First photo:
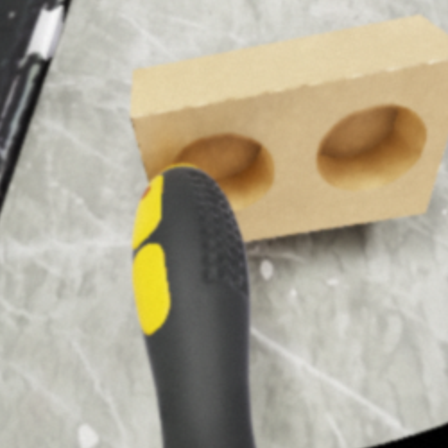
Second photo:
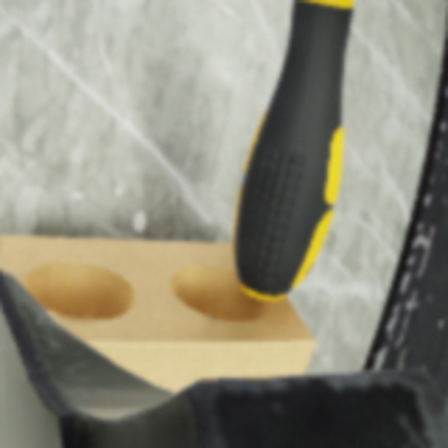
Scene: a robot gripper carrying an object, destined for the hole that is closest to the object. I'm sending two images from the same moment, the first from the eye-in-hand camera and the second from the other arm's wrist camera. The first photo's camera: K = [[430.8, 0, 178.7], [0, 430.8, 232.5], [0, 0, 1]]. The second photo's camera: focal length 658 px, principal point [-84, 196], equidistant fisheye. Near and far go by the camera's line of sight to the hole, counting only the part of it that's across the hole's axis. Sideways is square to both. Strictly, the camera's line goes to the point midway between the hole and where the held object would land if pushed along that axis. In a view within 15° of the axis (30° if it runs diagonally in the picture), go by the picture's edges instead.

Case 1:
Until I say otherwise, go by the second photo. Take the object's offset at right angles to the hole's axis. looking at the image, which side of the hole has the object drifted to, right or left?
right
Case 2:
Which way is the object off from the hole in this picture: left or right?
right
